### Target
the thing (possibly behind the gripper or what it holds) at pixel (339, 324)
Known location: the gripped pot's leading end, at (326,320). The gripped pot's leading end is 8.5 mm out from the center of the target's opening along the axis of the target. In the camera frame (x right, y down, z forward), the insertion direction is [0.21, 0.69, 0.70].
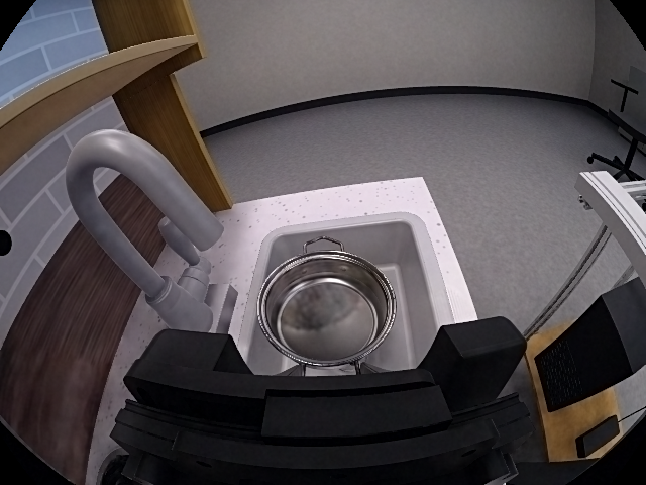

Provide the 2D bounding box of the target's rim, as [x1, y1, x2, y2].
[231, 217, 457, 461]
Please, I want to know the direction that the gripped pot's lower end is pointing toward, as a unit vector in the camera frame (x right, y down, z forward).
[0.03, 0.73, 0.68]
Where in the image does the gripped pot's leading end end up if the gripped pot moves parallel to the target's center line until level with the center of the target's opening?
(328,325)
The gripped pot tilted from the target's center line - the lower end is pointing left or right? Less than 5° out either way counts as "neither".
Left
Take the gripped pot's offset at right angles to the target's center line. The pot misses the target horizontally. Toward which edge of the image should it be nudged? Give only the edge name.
right
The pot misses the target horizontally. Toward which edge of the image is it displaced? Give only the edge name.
left
